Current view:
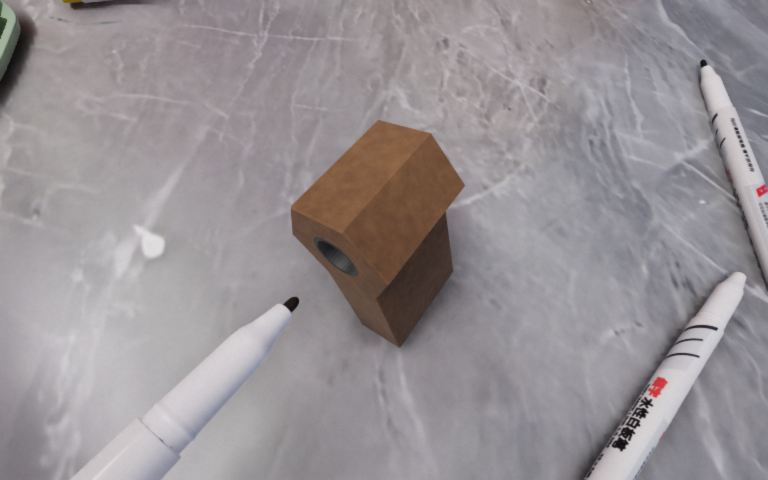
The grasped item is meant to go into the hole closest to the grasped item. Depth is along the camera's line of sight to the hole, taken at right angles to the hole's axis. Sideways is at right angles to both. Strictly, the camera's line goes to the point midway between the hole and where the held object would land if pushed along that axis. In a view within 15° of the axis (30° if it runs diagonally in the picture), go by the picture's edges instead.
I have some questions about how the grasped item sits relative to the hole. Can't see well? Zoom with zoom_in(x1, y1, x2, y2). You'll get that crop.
zoom_in(130, 240, 350, 460)
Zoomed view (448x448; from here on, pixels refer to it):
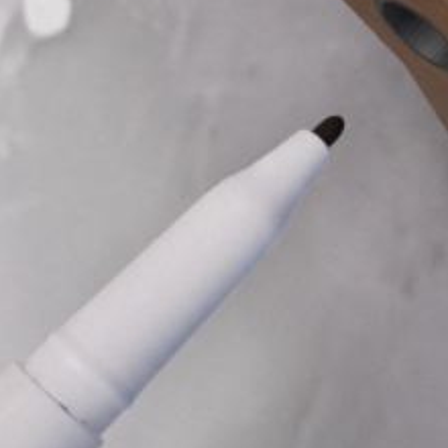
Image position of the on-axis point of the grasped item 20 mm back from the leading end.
(191, 269)
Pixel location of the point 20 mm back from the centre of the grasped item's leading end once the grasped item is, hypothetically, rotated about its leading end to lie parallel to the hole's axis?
(200, 278)
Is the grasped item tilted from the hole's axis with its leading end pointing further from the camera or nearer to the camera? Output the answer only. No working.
further
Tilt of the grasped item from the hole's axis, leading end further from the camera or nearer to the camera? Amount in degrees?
further, 12 degrees
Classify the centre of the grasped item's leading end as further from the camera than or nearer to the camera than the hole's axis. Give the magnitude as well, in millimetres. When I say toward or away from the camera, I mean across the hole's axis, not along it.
nearer, 2.8 mm
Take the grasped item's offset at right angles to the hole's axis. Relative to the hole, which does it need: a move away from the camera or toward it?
away
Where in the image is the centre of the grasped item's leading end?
(341, 117)
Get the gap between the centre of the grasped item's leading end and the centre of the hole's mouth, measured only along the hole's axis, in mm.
13.1 mm
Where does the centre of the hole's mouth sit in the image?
(418, 35)
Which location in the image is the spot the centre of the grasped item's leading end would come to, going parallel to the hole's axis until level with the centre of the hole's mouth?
(420, 27)
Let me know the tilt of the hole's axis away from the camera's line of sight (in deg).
74 degrees
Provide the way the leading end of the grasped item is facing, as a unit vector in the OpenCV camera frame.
[0.55, -0.60, 0.58]
